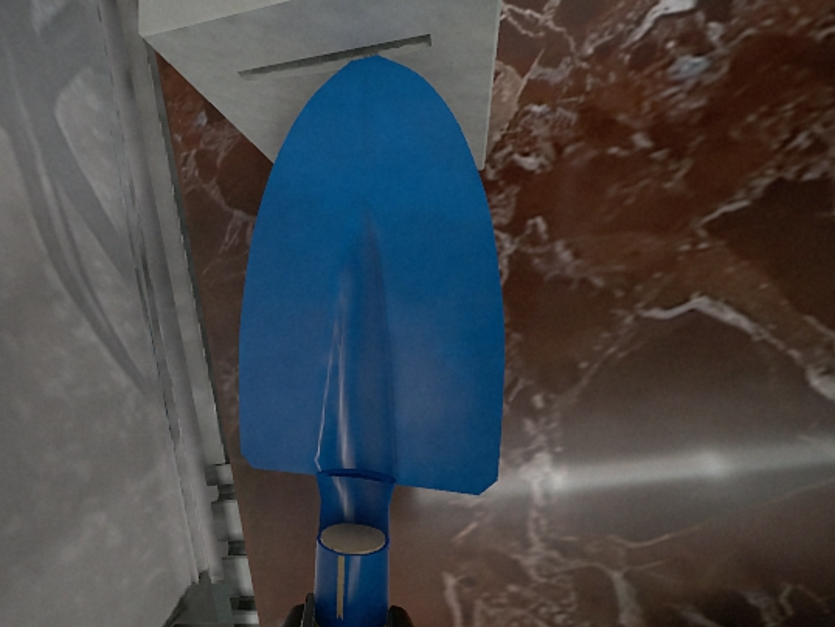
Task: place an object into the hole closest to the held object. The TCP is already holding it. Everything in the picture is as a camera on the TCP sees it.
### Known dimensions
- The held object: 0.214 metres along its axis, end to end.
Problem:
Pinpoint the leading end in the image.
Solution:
(364, 59)
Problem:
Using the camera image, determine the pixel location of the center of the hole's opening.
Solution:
(330, 62)
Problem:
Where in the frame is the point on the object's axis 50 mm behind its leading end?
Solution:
(360, 287)
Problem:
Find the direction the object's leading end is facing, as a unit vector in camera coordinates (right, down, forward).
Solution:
[0.02, -1.00, -0.05]
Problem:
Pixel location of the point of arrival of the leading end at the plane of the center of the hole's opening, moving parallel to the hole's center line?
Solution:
(365, 52)
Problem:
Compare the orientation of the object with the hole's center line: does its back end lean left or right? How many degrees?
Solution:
right, 1°
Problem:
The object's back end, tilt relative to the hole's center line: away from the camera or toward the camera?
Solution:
toward
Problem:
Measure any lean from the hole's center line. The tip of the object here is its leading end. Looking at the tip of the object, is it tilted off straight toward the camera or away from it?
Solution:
Away
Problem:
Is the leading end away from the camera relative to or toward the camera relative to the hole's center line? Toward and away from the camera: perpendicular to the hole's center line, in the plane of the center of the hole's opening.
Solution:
toward
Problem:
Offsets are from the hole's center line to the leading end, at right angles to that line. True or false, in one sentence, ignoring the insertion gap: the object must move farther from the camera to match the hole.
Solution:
True, it must move farther from the camera.
